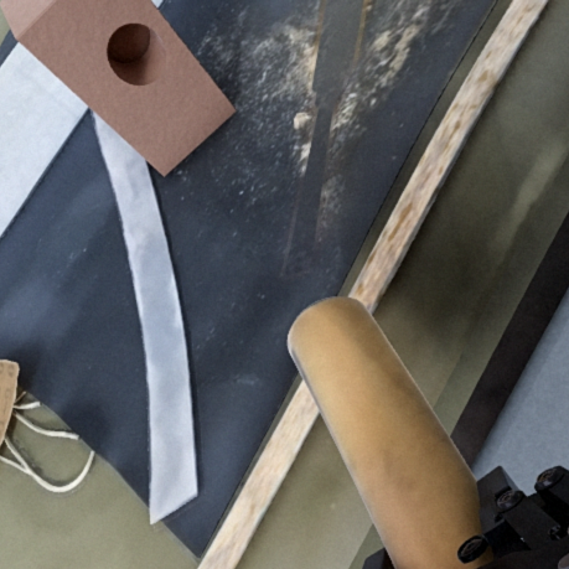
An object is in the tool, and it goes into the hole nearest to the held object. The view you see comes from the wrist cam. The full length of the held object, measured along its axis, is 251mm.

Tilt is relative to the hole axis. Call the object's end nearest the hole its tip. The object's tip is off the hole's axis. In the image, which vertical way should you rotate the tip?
Up
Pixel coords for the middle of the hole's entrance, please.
(137, 55)
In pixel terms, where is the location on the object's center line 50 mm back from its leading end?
(383, 429)
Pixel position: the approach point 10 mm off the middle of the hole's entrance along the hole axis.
(142, 62)
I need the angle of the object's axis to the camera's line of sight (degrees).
47 deg
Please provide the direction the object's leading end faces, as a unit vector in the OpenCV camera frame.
[-0.41, -0.72, 0.55]
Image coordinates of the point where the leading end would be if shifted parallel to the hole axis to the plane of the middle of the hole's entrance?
(136, 56)
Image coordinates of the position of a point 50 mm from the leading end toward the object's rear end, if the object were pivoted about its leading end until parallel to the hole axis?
(397, 427)
